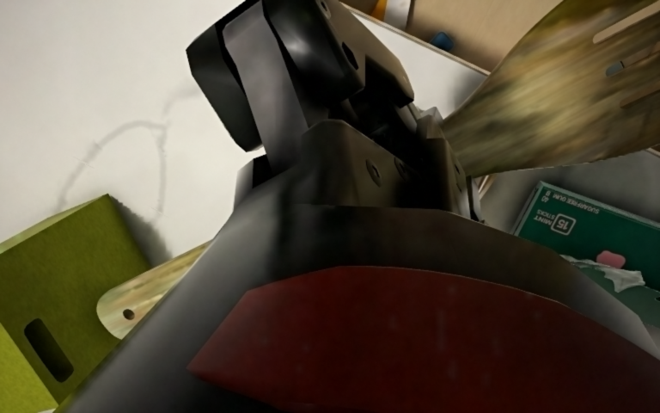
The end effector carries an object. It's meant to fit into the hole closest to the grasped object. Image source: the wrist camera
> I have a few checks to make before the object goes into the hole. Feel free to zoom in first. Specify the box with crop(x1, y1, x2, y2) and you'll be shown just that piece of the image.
crop(0, 153, 260, 413)
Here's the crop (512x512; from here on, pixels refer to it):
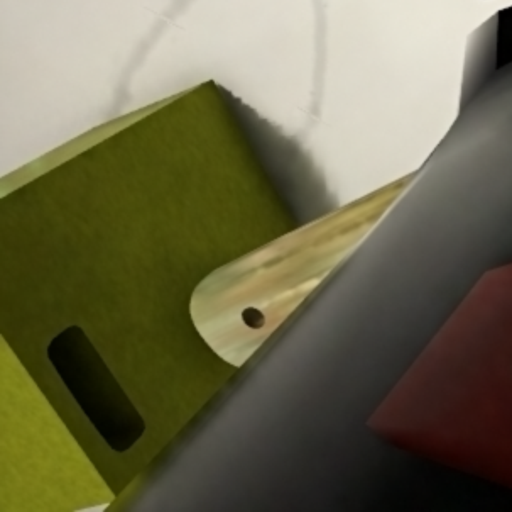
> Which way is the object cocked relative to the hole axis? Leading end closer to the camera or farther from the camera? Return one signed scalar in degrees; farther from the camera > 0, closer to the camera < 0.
+1
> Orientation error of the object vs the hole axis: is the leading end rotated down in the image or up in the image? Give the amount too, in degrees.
8° down
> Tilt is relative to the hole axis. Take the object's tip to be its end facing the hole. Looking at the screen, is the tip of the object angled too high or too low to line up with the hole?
Too low
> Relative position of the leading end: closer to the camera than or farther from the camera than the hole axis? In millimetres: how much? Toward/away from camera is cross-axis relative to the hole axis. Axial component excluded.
21.0 mm farther
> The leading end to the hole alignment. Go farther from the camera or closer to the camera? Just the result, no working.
Closer
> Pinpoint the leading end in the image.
(209, 336)
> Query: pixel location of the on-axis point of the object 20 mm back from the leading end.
(267, 307)
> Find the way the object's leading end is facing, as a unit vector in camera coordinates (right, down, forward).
[-0.85, 0.43, 0.31]
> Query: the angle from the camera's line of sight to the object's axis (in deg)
44
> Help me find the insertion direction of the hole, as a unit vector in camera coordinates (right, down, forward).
[-0.90, 0.30, 0.30]
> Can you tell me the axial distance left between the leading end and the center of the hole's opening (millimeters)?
15.6
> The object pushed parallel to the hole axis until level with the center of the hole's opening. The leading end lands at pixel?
(164, 349)
